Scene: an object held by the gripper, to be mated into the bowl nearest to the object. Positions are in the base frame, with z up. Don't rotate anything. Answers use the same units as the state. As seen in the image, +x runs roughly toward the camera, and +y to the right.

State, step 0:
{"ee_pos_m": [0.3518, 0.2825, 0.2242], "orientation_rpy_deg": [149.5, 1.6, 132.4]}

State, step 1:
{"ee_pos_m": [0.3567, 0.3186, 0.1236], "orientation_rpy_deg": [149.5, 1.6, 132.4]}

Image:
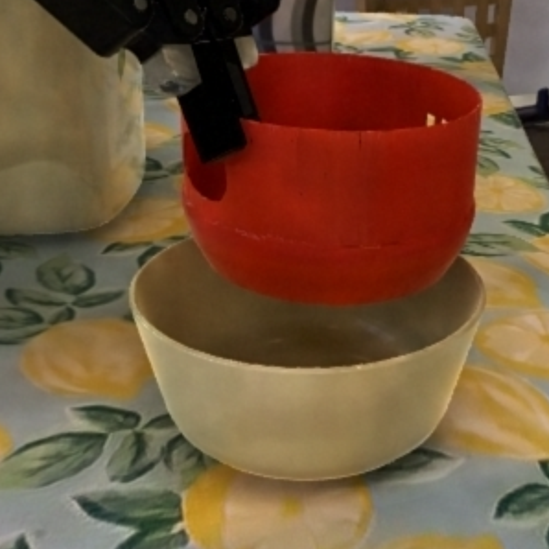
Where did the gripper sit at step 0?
[0.3518, 0.2825, 0.2242]
